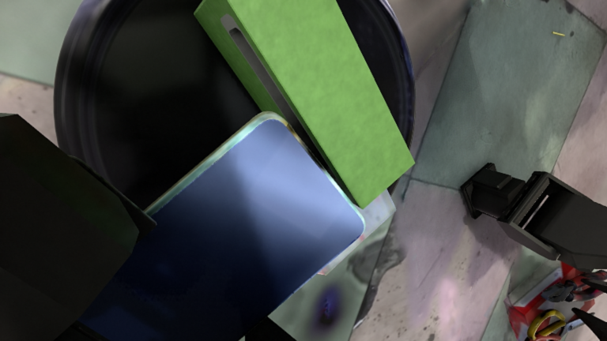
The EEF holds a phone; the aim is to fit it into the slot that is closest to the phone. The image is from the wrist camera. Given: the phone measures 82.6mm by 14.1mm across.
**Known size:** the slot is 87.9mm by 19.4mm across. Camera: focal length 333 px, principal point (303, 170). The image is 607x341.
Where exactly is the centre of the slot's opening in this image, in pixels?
(286, 111)
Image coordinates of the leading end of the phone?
(324, 169)
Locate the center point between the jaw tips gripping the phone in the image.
(202, 273)
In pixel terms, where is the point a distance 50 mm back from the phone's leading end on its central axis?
(247, 235)
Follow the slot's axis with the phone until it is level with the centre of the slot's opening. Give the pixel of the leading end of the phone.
(330, 164)
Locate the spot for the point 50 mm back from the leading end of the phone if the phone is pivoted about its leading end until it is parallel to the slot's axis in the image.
(245, 236)
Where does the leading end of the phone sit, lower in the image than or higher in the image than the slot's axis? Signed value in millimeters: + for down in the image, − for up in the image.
34
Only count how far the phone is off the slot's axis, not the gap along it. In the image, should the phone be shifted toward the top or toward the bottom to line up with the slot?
Toward the top
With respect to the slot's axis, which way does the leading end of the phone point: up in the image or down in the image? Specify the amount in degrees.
up, 1°
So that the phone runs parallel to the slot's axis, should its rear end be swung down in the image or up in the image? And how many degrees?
up, 1°
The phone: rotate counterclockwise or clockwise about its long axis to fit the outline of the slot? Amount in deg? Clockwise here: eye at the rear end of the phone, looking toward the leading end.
clockwise, 4°
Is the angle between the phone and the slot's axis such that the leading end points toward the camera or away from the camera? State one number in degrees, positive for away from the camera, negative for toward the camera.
-8
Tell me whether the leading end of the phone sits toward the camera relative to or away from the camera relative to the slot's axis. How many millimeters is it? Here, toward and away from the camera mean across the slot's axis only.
toward, 1 mm
